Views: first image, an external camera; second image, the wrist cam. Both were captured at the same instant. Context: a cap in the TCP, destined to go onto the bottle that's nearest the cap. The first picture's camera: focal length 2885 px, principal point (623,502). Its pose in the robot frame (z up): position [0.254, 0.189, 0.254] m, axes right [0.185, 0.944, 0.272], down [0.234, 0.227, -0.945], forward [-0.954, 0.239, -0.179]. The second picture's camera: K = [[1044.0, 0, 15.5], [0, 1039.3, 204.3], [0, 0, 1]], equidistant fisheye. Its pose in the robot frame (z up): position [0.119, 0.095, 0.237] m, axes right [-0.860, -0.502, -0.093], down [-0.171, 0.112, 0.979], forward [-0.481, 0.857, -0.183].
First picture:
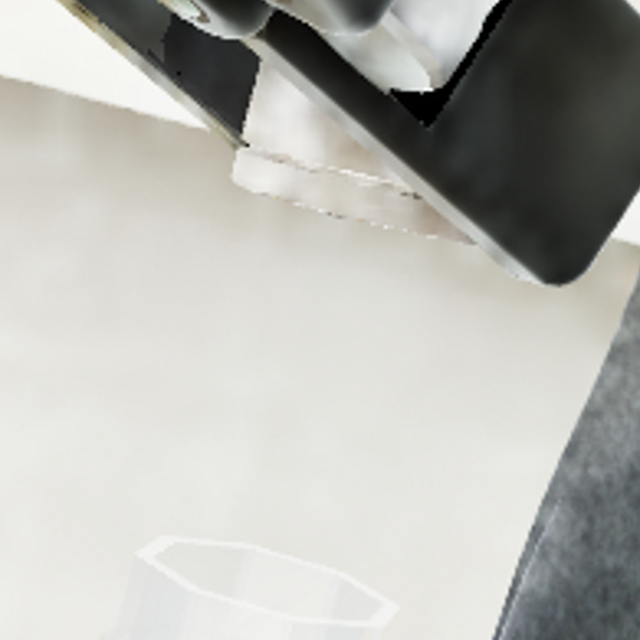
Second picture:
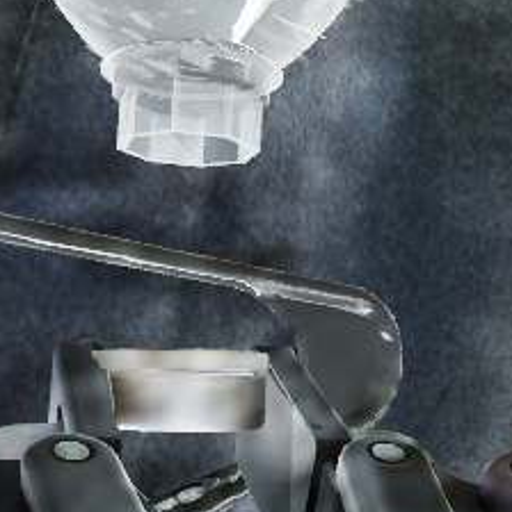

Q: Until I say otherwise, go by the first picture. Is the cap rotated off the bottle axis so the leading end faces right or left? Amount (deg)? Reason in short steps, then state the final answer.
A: Leading end at (399,219)
10 mm back along its center line: (425,102)
If it were straight, that would be at (430,103)
The difference has a component of 4.9 px left
At about 12.12 px/mm, that's 4.9 / 12.12 = 0.4 mm
Its back end leans asin(0.4 / 10) = 2° that way, so its leading end points right
Answer: right, 2°
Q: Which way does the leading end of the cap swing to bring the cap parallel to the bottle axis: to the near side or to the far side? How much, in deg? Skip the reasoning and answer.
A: far side, 3°
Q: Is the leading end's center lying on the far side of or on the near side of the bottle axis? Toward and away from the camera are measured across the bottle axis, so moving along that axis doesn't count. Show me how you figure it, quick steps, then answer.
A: The first picture: leading end at (399,219), bottle at (270,580)
The second picture: leading end at (178,353), bottle at (187,149)
Let g be the gap along the axis, d the offset away from the first picture's camera, and s the offset to the right in the first picture
s ≈ 2.5 mm
In the first picture it looks 32.0 mm out along the axis: 0.97 g + 0.24 d = 32.0
In the second picture it looks 0.7 mm across the axis (right is positive): 0.69 d - 0.73 s = 0.7
Solving: g = 32.1 mm, d = 3.7 mm
Answer: far side
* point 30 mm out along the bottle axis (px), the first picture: (361,239)
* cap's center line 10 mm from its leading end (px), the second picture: (176,416)
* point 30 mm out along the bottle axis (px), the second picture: (174,338)
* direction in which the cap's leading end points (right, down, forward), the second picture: [0.03, -0.98, 0.19]
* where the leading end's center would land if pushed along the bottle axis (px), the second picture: (191,156)
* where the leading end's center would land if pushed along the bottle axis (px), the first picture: (302,578)
